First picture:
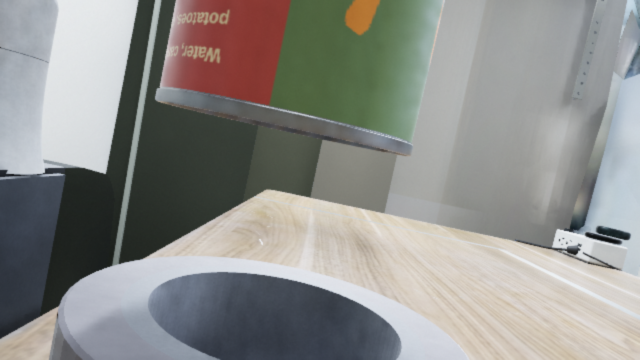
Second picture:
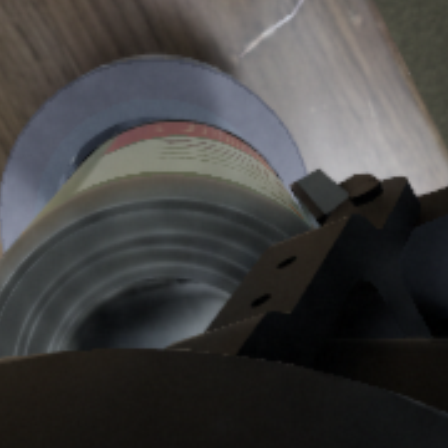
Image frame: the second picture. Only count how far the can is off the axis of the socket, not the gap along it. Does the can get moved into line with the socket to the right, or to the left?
left

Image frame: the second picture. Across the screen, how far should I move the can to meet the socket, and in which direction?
6 mm to the left

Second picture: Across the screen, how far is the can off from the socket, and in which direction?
6 mm to the right

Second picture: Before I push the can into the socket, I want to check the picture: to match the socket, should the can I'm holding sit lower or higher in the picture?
lower

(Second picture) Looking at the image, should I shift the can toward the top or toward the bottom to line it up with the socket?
Shift it toward the bottom of the image.
